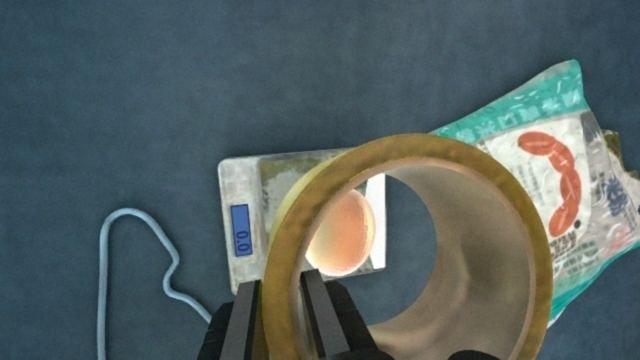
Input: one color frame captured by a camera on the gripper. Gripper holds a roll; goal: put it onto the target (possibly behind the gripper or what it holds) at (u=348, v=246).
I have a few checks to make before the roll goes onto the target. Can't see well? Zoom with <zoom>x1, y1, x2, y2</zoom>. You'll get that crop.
<zoom>240, 80, 510, 350</zoom>
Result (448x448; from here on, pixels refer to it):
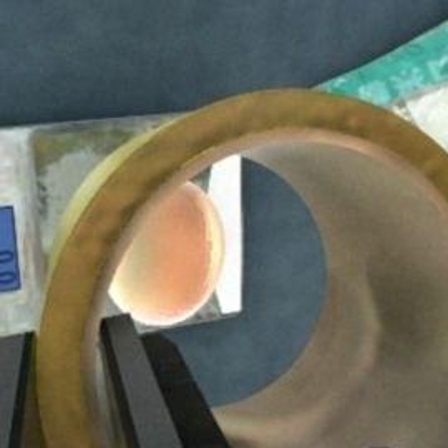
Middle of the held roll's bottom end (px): (210, 279)
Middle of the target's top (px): (179, 276)
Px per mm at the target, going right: 2.7
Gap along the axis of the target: 14.9 mm
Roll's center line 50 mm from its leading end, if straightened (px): (304, 382)
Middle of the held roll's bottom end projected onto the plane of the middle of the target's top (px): (194, 262)
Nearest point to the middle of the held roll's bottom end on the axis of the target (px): (194, 295)

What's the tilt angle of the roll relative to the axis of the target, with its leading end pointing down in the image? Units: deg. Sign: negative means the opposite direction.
9

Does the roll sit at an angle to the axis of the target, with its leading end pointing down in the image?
Yes

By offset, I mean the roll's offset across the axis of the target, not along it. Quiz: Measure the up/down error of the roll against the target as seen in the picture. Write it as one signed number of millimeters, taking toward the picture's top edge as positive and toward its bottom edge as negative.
+4.9 mm

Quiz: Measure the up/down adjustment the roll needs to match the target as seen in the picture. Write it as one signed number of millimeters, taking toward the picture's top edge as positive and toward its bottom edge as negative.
-4.9 mm

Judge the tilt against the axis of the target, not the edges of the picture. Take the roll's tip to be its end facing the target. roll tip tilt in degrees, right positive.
2

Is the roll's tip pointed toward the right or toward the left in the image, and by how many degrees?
Toward the right, 2°
